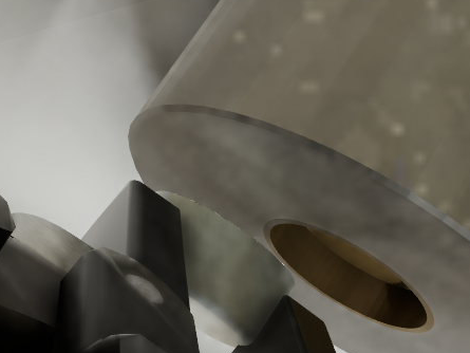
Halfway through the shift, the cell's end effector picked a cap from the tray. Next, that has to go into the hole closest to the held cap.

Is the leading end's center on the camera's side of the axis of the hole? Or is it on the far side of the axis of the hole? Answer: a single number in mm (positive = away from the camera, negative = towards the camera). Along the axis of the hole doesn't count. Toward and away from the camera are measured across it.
-7

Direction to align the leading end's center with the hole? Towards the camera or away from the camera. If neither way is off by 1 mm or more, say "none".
away

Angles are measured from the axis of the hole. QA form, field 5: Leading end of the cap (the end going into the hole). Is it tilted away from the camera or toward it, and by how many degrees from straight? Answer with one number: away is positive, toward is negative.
-3°

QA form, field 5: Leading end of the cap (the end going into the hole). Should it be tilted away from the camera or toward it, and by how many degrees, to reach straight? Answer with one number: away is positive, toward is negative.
3°

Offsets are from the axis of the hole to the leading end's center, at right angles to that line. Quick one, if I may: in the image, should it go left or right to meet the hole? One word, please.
right

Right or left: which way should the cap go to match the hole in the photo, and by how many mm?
Right, 16 mm
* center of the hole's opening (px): [346, 277]
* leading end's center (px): [223, 240]
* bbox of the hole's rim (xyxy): [269, 223, 426, 328]
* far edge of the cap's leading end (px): [218, 257]
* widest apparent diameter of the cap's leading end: 169 px
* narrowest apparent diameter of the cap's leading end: 37 px
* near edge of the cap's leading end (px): [230, 221]
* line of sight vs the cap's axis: 77°
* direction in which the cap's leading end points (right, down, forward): [0.53, -0.80, 0.30]
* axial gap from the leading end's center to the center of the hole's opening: 7 mm
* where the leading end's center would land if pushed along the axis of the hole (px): [252, 197]
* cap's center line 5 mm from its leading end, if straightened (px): [203, 272]
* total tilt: 3°
